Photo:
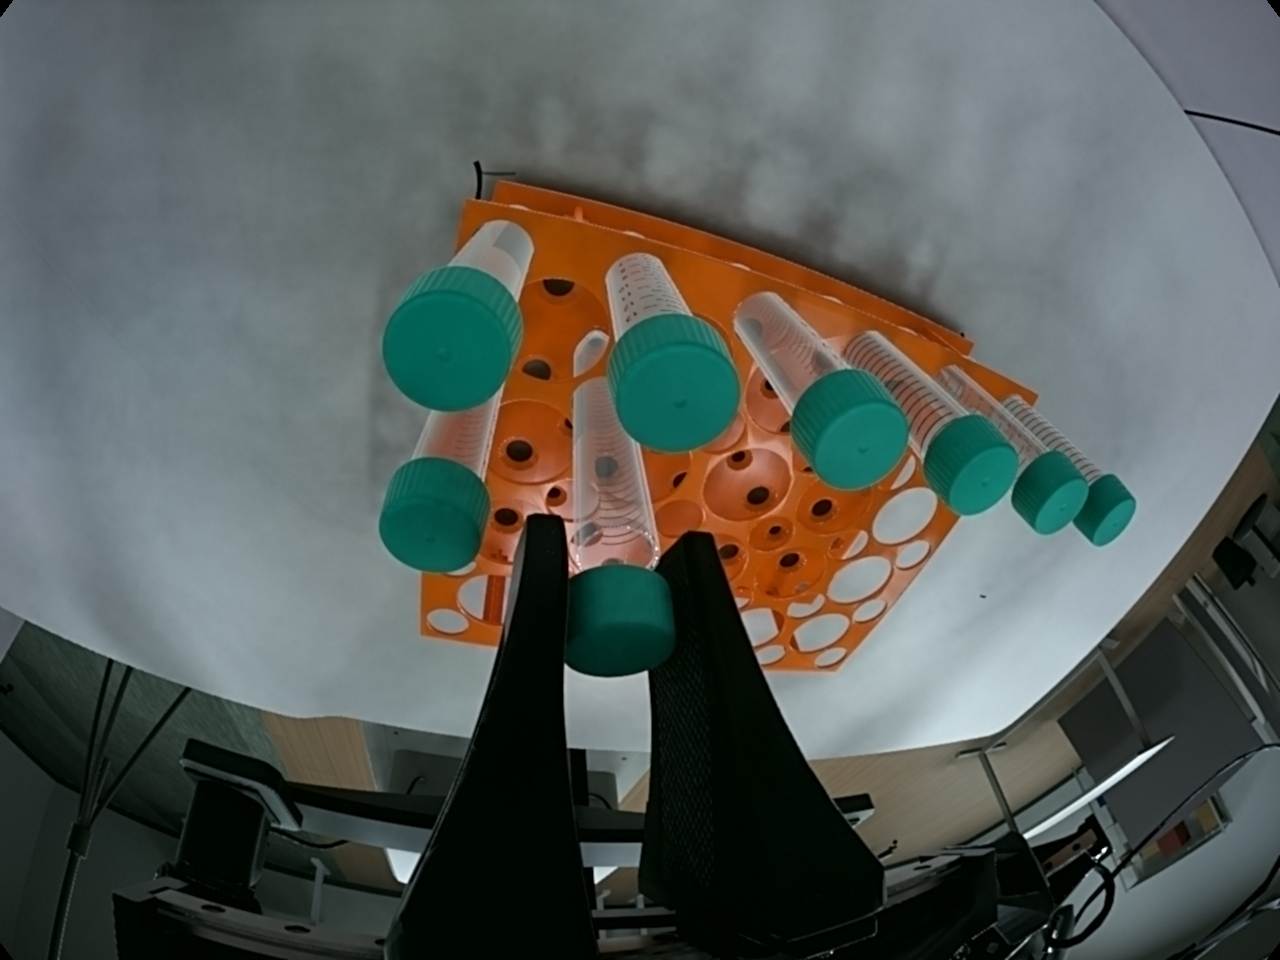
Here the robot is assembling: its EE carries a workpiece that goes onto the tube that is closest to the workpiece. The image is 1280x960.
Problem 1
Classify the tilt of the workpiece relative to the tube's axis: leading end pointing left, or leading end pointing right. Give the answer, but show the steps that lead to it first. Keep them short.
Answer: Leading end at x=611, y=599
10 mm back along its center line: x=617, y=646
If it were straight, that would be at x=615, y=643
The difference has a component of 1.6 px right
At about 5.89 px/mm, that's 1.6 / 5.89 = 0.3 mm
Its tail end leans asin(0.3 / 10) = 2° that way, so its leading end points left
=> left

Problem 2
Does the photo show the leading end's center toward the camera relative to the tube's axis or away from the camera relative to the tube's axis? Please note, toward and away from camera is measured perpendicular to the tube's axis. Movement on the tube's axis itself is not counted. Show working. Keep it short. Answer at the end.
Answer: Leading end at x=611, y=599, tube at x=617, y=557
Gap along the axis ≈ 9.1 mm
Pushed straight on, it lands at x=608, y=563
Its miss has a component of 6.0 px away from the camera
Scale that way ≈ 3.63 px/mm
Offset = 6.0 / 3.63 = 1.7 mm
=> away

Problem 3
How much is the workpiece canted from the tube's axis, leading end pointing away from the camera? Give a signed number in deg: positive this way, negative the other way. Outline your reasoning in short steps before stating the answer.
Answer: Leading end at x=611, y=599
10 mm back along its center line: x=617, y=646
If it were straight, that would be at x=615, y=643
The difference has a component of 3.4 px away from the camera
At about 3.38 px/mm, that's 3.4 / 3.38 = 1.0 mm
Its tail end leans asin(1.0 / 10) = 6° that way, so its leading end points toward the camera
=> -6
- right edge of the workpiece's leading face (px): x=670, y=592
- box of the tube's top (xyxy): [574, 524, 660, 585]
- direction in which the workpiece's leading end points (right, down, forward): [-0.13, -0.67, 0.73]
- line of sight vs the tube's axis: 45°
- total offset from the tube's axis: 2.5 mm
